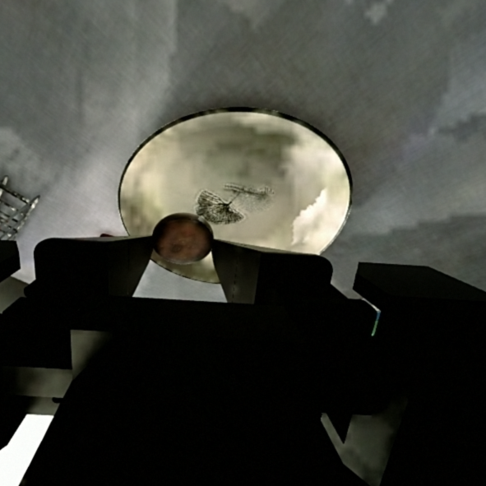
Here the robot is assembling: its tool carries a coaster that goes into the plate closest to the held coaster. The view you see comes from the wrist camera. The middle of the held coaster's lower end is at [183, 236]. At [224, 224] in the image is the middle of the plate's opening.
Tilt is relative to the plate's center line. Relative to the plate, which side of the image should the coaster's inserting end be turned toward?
Right
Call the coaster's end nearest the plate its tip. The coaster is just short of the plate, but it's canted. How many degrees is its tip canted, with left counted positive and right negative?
+4°
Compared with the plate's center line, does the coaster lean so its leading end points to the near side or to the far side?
Far side
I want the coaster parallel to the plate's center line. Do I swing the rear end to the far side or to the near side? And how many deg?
Far side, 7 degrees
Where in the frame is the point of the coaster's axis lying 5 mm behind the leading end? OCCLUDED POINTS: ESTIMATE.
[182, 240]
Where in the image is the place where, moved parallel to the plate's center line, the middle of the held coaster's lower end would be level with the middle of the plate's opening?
[184, 223]
